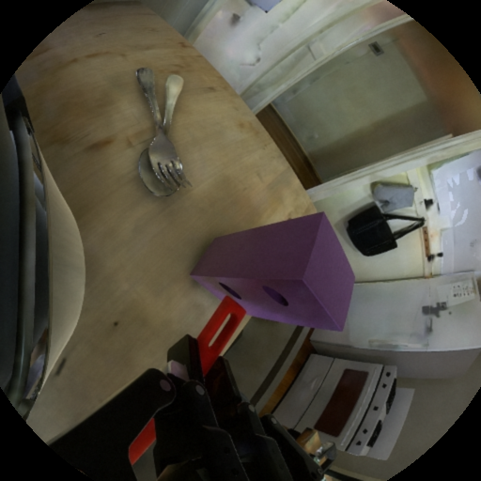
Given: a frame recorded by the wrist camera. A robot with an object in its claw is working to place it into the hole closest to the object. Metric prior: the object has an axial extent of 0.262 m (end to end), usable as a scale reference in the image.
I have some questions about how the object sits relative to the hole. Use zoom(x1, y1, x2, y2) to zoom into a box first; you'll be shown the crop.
zoom(180, 240, 320, 380)
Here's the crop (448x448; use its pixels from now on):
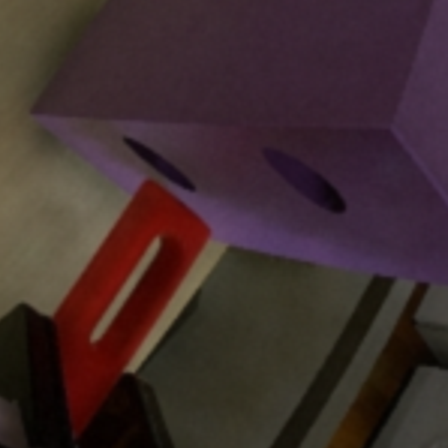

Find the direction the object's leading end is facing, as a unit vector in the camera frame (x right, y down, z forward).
[0.52, -0.70, 0.49]

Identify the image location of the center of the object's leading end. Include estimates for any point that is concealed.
[184, 203]

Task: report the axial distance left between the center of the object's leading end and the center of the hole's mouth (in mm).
6.6 mm

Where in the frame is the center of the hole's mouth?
[161, 165]

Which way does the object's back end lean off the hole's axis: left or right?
left

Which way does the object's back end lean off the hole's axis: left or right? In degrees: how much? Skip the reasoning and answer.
left, 4 degrees

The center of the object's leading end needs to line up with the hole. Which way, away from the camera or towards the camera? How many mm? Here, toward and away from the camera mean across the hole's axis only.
Hard to tell from this view: somewhere between 3.0 mm away and 14.0 mm away. I'd look again from closer, or from another side.

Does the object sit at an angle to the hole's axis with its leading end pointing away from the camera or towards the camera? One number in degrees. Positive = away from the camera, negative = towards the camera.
0

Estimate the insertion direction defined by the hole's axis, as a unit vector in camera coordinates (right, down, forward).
[0.45, -0.74, 0.50]

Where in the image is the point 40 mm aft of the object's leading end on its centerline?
[79, 358]

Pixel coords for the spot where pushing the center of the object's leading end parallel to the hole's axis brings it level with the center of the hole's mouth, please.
[198, 177]
